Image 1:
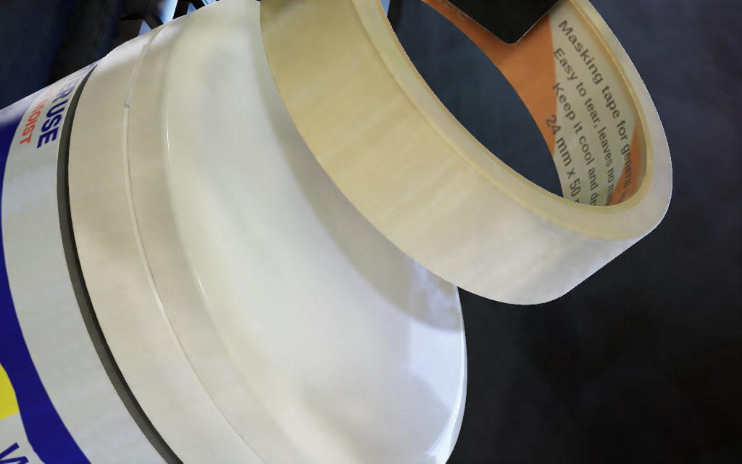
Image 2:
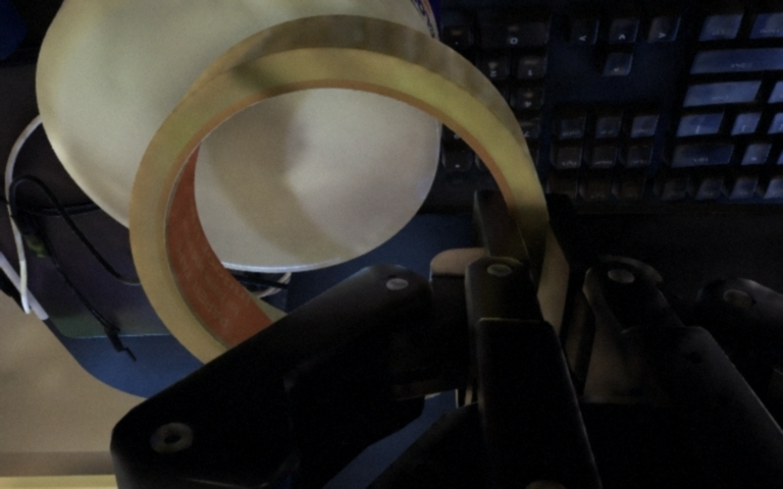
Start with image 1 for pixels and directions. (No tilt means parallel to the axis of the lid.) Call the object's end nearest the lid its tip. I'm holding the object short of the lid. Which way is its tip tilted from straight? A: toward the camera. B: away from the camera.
B

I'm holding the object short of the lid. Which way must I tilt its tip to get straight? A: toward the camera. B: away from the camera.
A

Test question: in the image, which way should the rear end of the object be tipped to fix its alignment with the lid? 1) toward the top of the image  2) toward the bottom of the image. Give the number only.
2

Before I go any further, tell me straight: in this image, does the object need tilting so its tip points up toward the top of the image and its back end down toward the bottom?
Yes

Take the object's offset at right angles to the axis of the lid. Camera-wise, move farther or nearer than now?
Nearer

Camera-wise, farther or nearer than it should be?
Farther

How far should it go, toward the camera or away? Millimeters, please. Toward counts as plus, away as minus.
+27 mm

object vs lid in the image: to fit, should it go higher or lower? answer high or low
low

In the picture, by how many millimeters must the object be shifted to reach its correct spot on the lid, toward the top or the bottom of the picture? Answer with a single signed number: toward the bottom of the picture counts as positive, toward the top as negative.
+14 mm

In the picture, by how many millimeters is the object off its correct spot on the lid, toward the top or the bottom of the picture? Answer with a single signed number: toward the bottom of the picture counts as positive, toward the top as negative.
-14 mm
